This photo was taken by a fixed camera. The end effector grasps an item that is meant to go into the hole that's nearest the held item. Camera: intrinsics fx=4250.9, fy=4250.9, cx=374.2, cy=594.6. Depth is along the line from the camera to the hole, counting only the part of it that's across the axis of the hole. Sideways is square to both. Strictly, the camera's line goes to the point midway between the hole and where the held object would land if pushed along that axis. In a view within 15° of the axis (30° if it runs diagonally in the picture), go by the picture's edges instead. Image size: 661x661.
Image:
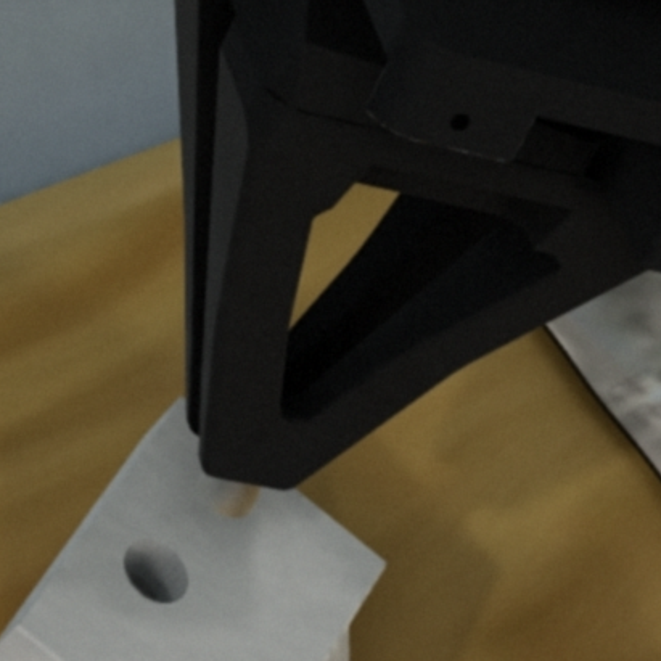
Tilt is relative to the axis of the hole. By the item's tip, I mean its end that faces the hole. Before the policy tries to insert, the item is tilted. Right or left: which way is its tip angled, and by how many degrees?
Right, 12 degrees
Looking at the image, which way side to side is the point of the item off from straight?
Right
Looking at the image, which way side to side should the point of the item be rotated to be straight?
Left
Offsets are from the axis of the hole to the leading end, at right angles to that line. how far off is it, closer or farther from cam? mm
farther, 7.6 mm
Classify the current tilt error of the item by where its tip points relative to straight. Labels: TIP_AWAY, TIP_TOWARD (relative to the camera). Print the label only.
TIP_TOWARD
